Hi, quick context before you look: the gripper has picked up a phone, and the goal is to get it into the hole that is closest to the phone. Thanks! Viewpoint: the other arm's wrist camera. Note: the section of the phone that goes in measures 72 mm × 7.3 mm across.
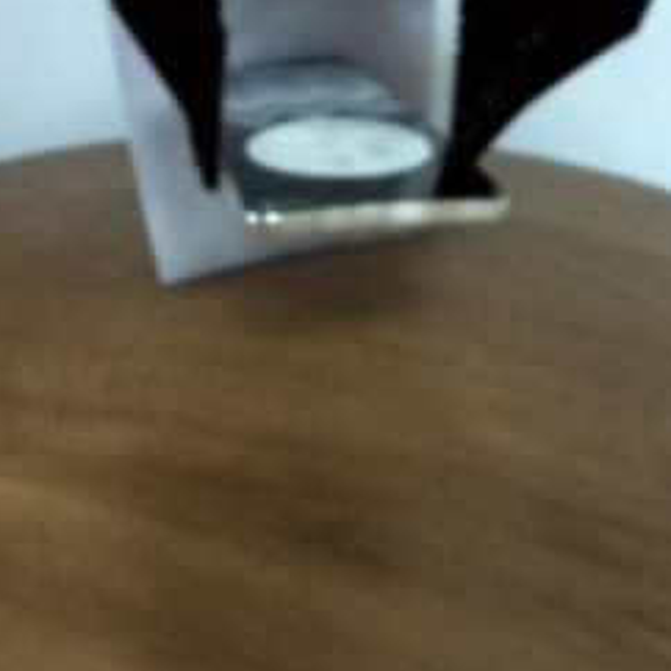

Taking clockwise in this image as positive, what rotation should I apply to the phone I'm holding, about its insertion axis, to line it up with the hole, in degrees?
-3°
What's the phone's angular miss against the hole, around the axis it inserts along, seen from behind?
3 degrees clockwise
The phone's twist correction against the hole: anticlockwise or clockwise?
The twist correction is anticlockwise.
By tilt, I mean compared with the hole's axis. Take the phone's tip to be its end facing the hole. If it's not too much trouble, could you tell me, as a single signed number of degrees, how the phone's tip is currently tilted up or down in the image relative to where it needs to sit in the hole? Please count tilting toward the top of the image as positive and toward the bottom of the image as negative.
+6°
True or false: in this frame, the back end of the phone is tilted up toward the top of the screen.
False
